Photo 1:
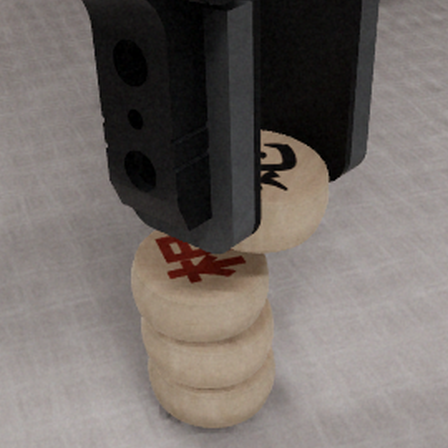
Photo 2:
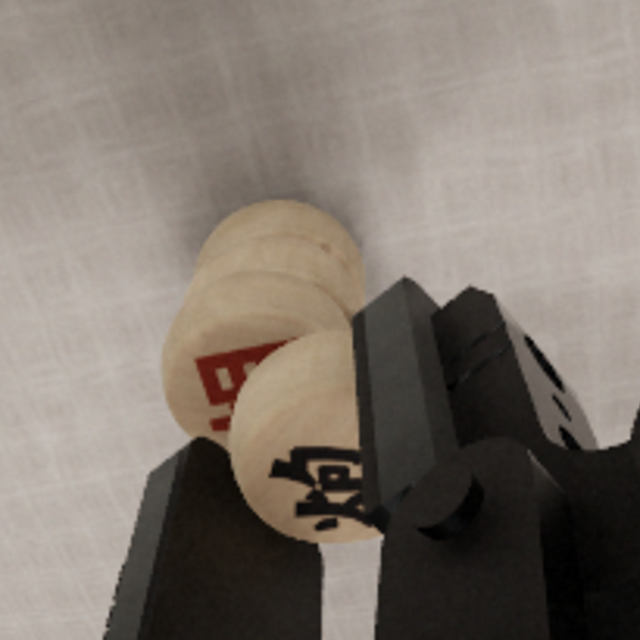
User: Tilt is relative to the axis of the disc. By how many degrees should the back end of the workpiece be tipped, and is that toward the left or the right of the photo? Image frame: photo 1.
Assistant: 4.3°, toward the left.
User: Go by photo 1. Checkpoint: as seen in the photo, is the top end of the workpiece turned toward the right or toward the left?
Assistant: right
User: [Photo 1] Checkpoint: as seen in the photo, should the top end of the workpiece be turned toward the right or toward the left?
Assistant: left
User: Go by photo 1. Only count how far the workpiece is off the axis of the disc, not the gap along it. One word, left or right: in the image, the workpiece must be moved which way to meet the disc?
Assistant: left
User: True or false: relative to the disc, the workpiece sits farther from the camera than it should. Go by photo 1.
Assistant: True
